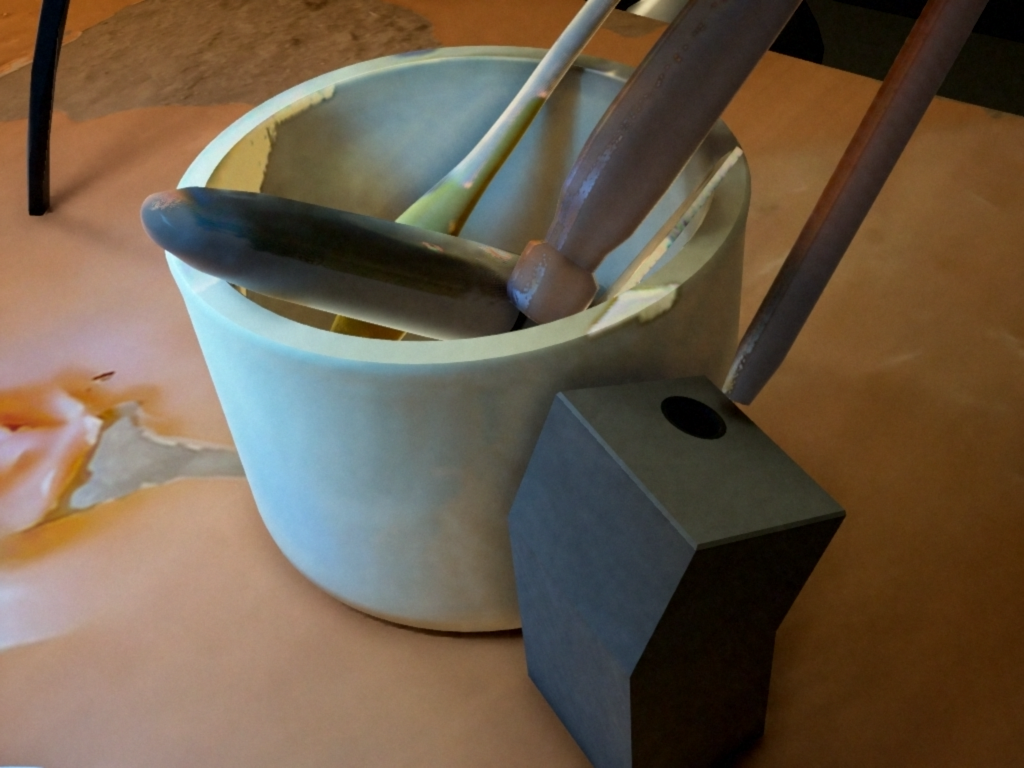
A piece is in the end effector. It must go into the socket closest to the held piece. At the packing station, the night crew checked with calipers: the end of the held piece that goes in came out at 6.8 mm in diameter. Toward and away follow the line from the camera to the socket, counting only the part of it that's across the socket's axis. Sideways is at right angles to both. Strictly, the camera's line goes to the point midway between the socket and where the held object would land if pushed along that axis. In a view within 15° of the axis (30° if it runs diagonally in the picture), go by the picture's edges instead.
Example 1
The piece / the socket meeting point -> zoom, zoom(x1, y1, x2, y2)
zoom(600, 250, 850, 500)
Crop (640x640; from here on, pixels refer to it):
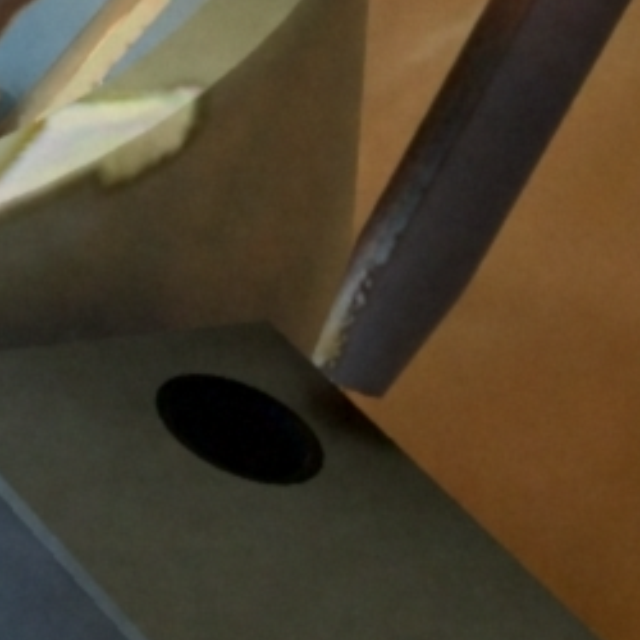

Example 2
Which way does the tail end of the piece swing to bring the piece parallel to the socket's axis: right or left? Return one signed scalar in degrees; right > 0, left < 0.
-3

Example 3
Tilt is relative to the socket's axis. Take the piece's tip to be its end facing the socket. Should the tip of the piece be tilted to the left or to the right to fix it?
The tip should be tilted to the right.

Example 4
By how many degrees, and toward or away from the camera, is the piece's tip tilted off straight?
11 degrees, toward the camera.

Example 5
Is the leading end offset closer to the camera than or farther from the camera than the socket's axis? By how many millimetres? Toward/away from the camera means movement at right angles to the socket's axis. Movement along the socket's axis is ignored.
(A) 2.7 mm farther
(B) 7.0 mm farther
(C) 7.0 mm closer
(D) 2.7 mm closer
B

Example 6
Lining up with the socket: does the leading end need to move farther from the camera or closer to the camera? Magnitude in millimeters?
closer, 7.0 mm

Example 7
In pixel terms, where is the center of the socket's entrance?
(239, 428)

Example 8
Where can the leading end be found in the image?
(348, 375)

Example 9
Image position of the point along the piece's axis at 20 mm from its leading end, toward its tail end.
(516, 77)

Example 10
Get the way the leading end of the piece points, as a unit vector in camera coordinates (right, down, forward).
[-0.40, 0.84, 0.36]

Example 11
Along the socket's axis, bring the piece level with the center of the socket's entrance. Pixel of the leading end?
(332, 407)
